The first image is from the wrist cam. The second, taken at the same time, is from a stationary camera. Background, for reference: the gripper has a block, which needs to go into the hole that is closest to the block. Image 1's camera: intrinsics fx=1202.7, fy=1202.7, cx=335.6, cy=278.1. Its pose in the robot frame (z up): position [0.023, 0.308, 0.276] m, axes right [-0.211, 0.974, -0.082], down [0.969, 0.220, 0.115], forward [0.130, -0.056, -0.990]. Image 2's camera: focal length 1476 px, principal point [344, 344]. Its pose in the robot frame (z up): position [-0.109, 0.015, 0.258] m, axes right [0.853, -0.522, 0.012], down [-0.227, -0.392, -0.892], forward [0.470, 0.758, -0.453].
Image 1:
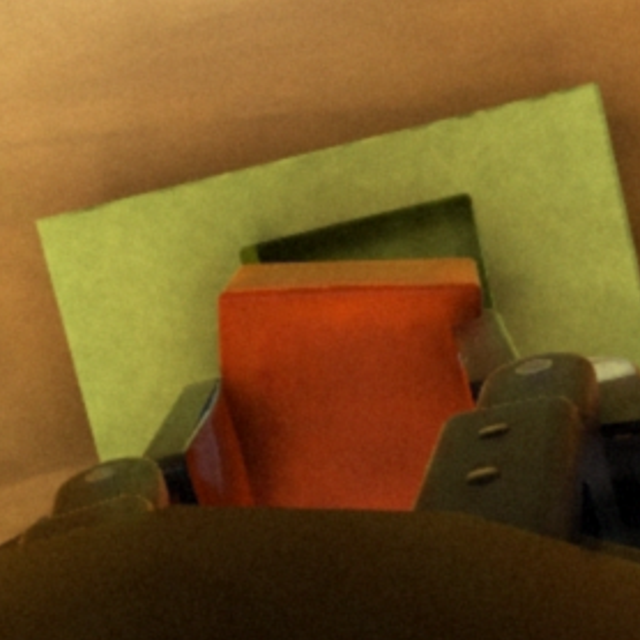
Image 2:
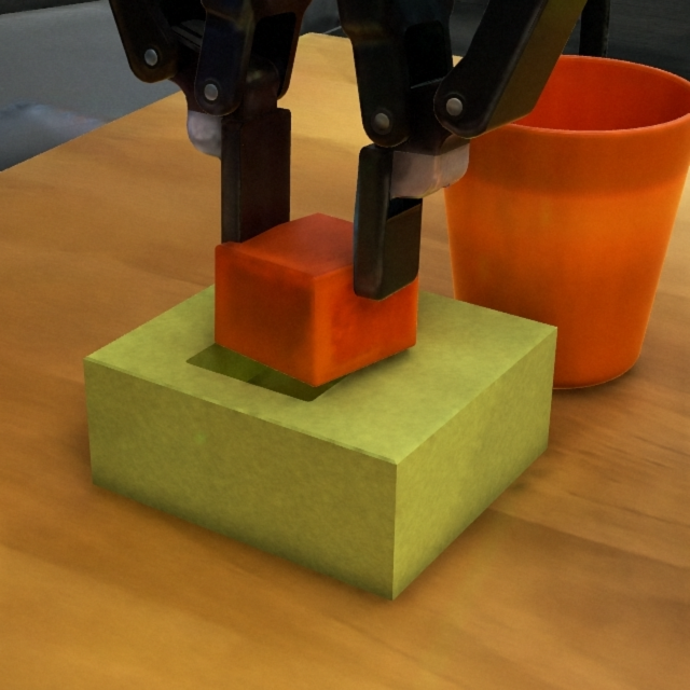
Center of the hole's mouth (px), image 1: [379, 334]
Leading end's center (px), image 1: [359, 373]
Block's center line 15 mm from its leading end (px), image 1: [356, 396]
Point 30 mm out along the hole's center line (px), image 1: [369, 370]
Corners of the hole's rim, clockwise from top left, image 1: [236, 247], [469, 191], [522, 421], [292, 471]
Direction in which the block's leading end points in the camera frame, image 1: [0.05, -0.15, 0.99]
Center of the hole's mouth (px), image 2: [289, 352]
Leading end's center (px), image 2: [315, 344]
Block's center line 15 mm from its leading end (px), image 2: [315, 290]
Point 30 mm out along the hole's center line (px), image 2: [288, 244]
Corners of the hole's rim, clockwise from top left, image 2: [183, 362], [270, 308], [391, 344], [310, 403]
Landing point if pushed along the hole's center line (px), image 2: [315, 349]
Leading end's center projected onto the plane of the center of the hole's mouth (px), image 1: [359, 371]
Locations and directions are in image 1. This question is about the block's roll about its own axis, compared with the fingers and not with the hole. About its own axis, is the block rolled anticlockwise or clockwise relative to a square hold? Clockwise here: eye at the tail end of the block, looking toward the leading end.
Clockwise
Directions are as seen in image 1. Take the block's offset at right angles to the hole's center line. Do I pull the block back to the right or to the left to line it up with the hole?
right
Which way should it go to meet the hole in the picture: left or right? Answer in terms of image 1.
Right
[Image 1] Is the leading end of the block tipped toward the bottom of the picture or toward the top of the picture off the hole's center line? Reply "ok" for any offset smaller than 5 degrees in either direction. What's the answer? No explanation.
ok
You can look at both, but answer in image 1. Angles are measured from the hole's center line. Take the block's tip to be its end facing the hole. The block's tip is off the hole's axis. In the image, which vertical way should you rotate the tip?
Down
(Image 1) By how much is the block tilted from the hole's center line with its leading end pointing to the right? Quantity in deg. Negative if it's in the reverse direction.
-2.0
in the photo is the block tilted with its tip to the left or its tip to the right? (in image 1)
left
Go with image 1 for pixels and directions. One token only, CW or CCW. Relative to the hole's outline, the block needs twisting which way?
CCW
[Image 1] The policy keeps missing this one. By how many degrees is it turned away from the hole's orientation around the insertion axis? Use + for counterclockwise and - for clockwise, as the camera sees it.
-12.2°
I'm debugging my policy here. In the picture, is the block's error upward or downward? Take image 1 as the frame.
Downward
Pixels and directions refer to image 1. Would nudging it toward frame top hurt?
No
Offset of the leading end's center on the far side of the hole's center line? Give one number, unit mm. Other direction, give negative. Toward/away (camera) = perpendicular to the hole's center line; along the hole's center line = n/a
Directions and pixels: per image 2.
+2
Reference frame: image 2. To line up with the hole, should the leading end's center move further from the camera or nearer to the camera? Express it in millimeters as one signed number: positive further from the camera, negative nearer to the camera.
-2
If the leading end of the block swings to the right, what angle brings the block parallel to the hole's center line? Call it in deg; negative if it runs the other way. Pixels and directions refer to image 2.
0.0
